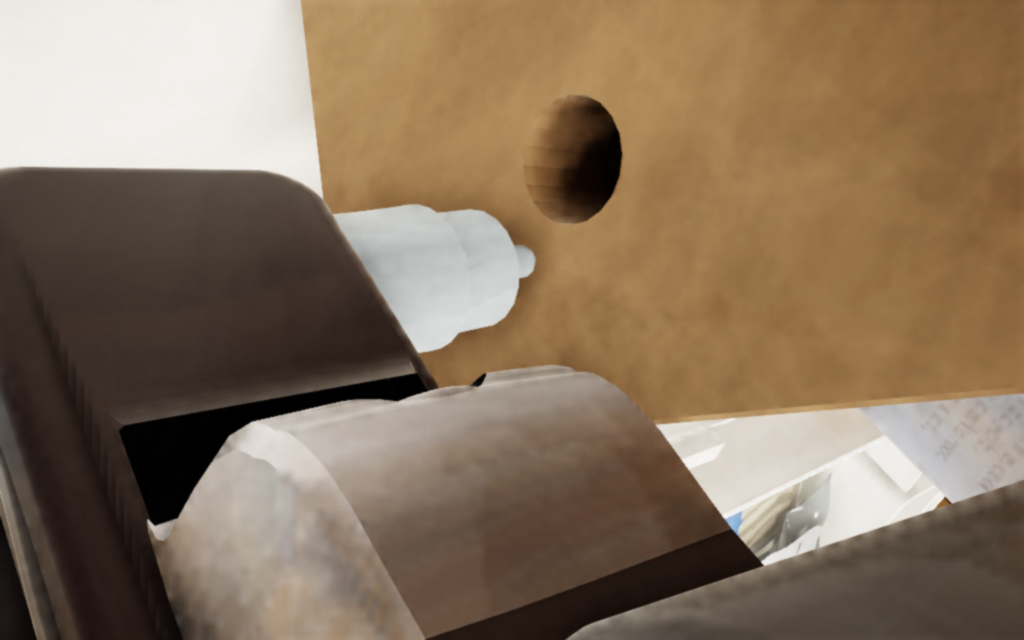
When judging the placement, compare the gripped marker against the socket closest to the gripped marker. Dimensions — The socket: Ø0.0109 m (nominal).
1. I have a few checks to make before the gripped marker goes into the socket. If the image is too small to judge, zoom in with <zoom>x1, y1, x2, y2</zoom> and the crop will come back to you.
<zoom>200, 0, 790, 590</zoom>
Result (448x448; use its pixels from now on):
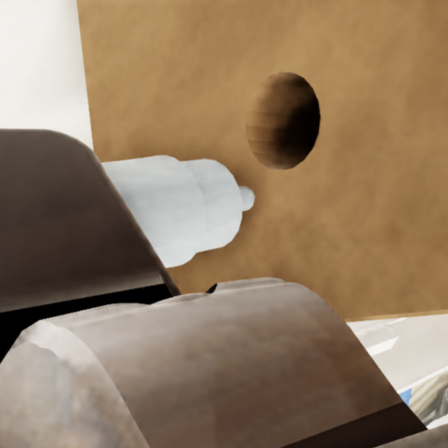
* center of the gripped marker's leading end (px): (250, 197)
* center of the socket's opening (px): (281, 121)
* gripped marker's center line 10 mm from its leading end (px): (186, 207)
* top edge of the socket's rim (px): (284, 71)
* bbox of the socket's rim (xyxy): [245, 71, 320, 170]
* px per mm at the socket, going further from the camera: 6.7
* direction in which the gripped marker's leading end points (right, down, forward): [0.68, -0.15, 0.72]
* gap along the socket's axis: 2.2 mm
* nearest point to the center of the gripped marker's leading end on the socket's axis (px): (268, 119)
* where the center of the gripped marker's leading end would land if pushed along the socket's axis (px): (263, 197)

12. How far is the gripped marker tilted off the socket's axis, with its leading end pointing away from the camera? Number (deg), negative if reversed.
1

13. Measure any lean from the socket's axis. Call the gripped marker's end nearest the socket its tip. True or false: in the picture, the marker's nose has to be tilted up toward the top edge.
False

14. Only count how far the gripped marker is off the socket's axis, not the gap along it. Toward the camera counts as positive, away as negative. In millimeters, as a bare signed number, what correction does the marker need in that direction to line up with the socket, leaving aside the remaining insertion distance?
2.0
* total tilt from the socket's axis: 6 degrees
